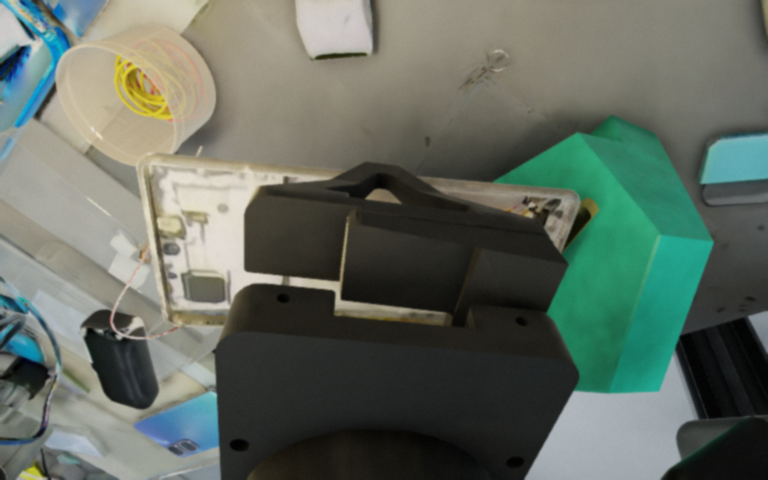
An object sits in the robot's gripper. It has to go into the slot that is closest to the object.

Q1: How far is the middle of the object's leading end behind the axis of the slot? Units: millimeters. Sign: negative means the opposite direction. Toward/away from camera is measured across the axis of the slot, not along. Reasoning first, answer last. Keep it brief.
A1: Leading end at x=552, y=268, slot at x=538, y=267
Gap along the axis ≈ 7.9 mm
Pushed straight in, it lands at x=566, y=269
Its miss has a component of 28.3 px toward the viewer
Scale that way ≈ 1.55 px/mm
Offset = 28.3 / 1.55 = 18.3 mm
Answer: -18.3

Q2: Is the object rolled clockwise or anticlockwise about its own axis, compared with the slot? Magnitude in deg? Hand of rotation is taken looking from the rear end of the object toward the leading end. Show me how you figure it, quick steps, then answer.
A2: Across its leading end, its midline runs from x=528, y=328 to x=581, y=195
Matched to the slot, that would run from x=523, y=316 to x=589, y=207
So it's rolled about 13° anticlockwise
Answer: Anticlockwise, 13°

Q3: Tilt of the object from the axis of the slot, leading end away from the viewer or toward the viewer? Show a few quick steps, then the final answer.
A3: If it were straight, the object would be seen about 48° from end-on
It's seen about 61° from end-on
Its rear end leans 61 - 48 = 13° away from the viewer, so its leading end points toward the viewer
Answer: Toward

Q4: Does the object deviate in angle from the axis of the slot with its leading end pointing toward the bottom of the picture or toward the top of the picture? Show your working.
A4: Leading end at x=552, y=268
50 mm back along its center line: x=440, y=262
If it were straight, that would be at x=451, y=259
The difference has a component of 4.0 px toward the bottom of the picture
At about 2.48 px/mm, that's 4.0 / 2.48 = 1.6 mm
Its rear end leans asin(1.6 / 50) = 2° that way, so its leading end points toward the top of the picture
Answer: Up
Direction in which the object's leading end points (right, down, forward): [0.99, 0.06, 0.15]
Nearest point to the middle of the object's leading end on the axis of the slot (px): x=524, y=266
